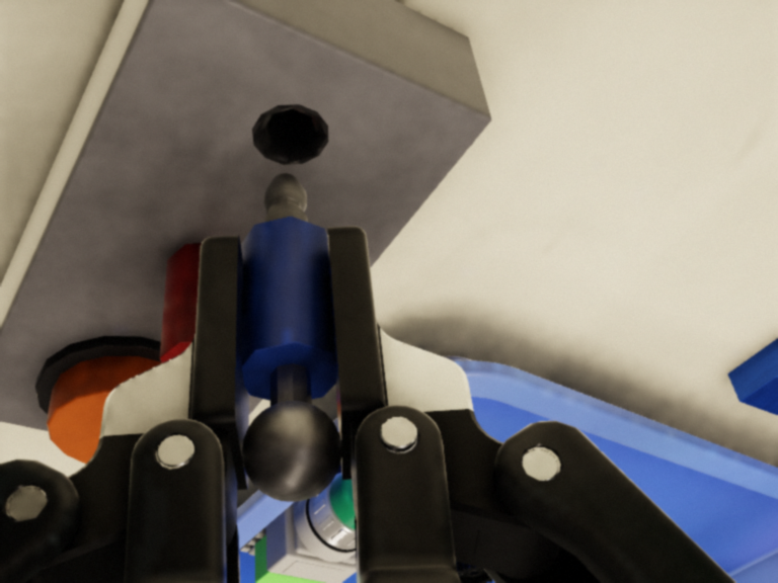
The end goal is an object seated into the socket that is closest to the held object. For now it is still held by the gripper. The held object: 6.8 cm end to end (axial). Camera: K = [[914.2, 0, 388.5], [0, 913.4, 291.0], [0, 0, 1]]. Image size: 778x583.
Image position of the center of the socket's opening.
(290, 135)
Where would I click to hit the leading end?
(284, 182)
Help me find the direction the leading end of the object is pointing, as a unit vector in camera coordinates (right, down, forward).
[-0.09, -0.75, 0.65]
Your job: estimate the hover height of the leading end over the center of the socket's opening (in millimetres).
11 mm
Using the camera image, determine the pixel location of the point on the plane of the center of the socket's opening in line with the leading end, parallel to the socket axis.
(283, 145)
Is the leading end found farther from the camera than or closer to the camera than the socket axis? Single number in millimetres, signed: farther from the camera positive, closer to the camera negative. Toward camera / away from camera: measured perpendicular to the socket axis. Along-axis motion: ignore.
2
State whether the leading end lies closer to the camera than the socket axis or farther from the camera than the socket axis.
farther
